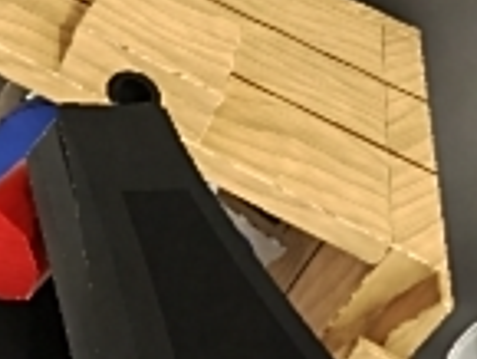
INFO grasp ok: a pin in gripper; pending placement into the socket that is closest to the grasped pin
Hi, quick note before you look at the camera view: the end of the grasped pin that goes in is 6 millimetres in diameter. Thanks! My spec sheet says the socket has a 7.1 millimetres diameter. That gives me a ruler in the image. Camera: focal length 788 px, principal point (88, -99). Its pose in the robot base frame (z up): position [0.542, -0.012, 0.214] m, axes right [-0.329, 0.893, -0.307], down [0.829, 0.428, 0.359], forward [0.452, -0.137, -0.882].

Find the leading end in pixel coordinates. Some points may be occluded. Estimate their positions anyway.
(147, 109)

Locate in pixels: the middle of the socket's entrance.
(133, 95)

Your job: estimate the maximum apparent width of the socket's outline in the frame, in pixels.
38 px

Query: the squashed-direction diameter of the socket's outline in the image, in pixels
30 px

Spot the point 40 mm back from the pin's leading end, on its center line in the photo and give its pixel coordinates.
(20, 230)

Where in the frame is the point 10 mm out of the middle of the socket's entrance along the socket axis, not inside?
(119, 127)

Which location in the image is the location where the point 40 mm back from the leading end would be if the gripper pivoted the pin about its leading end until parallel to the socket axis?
(80, 274)

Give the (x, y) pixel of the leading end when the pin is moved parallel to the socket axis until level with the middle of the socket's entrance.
(150, 103)

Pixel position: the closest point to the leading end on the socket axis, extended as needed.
(130, 100)

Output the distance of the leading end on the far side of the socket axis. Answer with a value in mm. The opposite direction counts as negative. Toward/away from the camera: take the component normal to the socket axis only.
0

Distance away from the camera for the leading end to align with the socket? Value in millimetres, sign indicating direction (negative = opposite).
0

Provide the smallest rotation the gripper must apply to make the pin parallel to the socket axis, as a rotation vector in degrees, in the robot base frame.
[-15, 0, 0]

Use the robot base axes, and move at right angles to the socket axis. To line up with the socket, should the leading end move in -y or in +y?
-y

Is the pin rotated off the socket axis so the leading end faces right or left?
Right

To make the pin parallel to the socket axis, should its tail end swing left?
No

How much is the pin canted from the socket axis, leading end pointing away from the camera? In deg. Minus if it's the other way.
1

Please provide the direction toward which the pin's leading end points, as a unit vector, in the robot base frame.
[0.01, 0.26, -0.96]

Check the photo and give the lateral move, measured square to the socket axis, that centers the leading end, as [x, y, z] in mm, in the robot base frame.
[0.0, -3.5, 0.0]

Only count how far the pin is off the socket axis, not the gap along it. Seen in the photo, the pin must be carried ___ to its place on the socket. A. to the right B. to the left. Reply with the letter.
B
